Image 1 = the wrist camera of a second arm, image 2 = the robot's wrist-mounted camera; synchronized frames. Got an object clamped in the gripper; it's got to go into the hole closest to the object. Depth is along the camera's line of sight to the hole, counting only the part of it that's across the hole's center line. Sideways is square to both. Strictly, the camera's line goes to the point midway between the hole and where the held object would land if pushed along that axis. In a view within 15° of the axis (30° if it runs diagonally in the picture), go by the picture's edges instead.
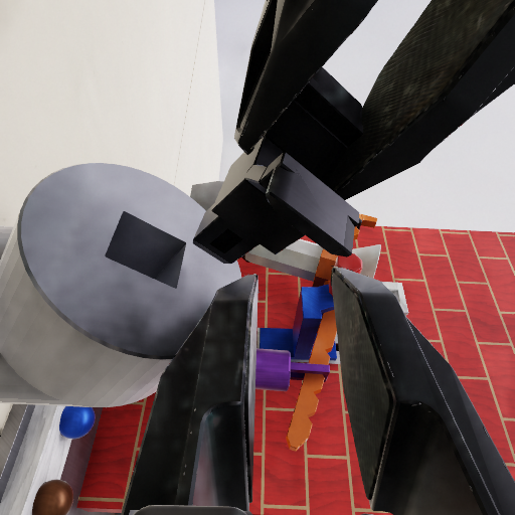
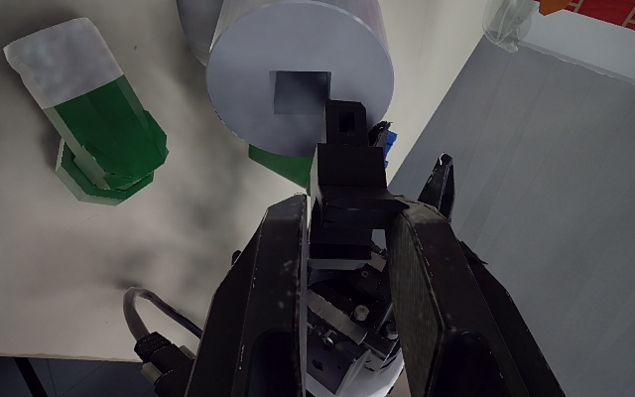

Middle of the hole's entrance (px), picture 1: (149, 249)
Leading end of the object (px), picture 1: (212, 242)
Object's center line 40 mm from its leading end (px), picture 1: (317, 155)
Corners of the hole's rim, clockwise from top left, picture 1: (123, 210), (186, 242), (176, 289), (104, 256)
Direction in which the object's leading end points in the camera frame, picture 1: [-0.59, 0.40, 0.70]
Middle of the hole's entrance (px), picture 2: (300, 94)
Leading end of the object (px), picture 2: (342, 108)
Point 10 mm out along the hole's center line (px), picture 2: (299, 114)
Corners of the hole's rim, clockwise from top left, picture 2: (268, 70), (331, 71), (328, 115), (272, 114)
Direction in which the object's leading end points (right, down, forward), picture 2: [-0.01, -0.90, 0.44]
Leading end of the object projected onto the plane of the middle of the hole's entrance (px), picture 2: (340, 88)
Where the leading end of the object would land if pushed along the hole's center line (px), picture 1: (193, 263)
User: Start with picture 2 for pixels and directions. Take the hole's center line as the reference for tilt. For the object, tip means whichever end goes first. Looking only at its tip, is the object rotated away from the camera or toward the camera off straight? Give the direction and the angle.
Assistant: Toward the camera, 11°
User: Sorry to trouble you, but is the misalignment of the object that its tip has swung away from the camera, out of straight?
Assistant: No
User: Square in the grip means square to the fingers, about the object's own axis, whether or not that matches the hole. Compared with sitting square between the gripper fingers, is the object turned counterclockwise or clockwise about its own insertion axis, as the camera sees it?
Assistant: Clockwise
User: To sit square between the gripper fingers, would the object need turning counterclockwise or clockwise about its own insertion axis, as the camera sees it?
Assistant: Counterclockwise
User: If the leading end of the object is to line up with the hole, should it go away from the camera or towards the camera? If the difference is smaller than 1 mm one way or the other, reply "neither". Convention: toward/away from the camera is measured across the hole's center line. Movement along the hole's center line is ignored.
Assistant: Away
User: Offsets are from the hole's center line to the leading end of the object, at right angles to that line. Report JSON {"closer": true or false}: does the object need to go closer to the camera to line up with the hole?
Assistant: {"closer": false}
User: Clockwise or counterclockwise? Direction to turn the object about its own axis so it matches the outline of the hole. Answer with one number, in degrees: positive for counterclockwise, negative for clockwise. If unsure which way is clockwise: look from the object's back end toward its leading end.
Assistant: 6
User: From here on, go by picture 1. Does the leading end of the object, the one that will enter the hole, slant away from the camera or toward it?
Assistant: away
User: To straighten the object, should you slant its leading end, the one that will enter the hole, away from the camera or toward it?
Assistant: toward
